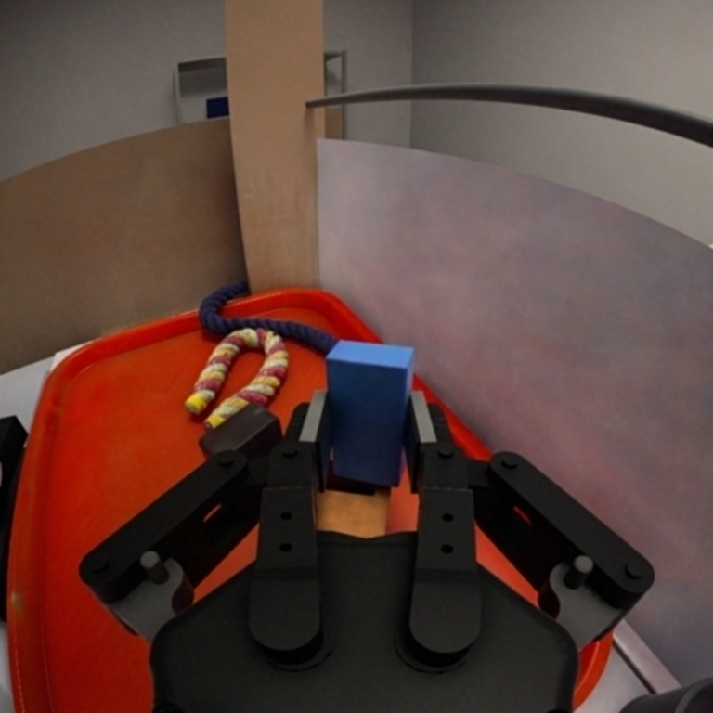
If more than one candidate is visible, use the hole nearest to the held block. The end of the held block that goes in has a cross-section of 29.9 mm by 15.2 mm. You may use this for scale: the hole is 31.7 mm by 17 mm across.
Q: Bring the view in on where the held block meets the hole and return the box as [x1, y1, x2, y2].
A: [250, 340, 460, 550]
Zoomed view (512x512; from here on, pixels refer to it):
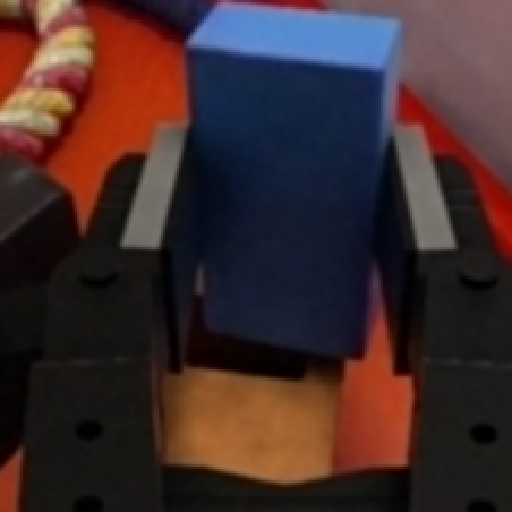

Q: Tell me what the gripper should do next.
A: Swing the held block's back end 8.4° nearer to the camera, pivoting on its leading end. Twist it 7.9° anticlockwise, as seen from its back end. Move the held block 13 mm to the left and 1 mm further from the camera. Then slide it straight in.

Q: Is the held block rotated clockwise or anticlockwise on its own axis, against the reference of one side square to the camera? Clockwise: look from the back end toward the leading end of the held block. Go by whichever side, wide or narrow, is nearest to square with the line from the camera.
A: clockwise

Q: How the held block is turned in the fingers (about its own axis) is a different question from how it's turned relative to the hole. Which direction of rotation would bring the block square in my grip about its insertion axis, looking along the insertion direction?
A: Counterclockwise

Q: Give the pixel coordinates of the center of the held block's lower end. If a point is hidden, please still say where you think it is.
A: (294,320)

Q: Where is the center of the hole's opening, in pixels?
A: (227,333)

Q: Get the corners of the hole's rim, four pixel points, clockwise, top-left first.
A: (156,287), (315,308), (304,381), (135,357)

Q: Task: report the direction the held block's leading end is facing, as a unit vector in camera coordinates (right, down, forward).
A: [0.03, 0.88, 0.47]

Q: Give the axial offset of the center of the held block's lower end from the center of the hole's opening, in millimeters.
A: 5
